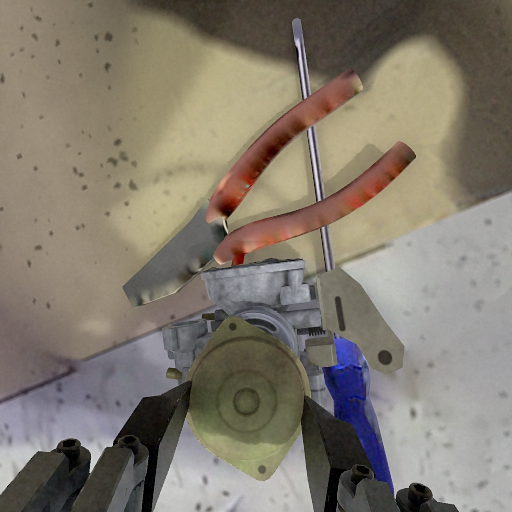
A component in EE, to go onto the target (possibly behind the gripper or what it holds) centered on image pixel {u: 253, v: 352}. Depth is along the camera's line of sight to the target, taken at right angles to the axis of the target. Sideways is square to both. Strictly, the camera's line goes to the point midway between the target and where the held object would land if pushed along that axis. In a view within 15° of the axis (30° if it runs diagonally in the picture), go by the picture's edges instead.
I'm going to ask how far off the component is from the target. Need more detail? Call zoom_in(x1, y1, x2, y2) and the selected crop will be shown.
zoom_in(60, 212, 360, 512)
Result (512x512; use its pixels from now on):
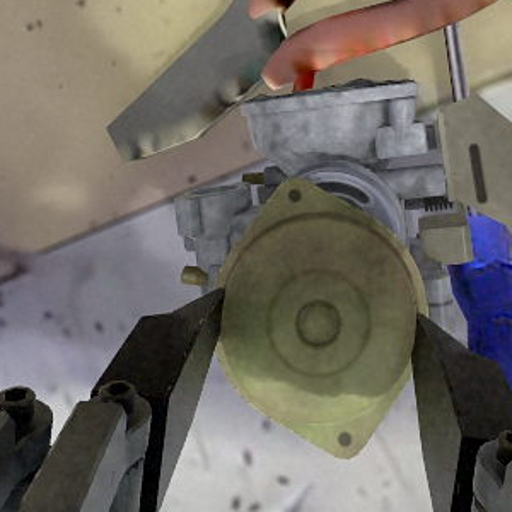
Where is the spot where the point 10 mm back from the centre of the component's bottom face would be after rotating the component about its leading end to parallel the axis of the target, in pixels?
(313, 328)
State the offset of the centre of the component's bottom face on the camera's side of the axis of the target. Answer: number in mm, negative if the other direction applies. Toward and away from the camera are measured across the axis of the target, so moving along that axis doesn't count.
-16.3
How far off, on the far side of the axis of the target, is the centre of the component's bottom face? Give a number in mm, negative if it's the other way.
16.3
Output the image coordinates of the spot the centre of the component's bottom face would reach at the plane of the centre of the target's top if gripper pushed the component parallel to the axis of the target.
(321, 306)
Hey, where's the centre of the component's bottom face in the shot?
(319, 313)
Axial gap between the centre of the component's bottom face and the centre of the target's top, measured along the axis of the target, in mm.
Unclear when looking along the axis: roughly 0 to 14 mm. A side view would settle it.
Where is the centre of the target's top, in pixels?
(331, 239)
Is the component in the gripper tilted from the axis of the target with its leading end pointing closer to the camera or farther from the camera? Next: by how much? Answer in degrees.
10° farther
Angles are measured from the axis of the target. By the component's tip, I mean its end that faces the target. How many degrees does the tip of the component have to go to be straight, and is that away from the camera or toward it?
10°, toward the camera
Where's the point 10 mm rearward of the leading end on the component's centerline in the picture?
(318, 321)
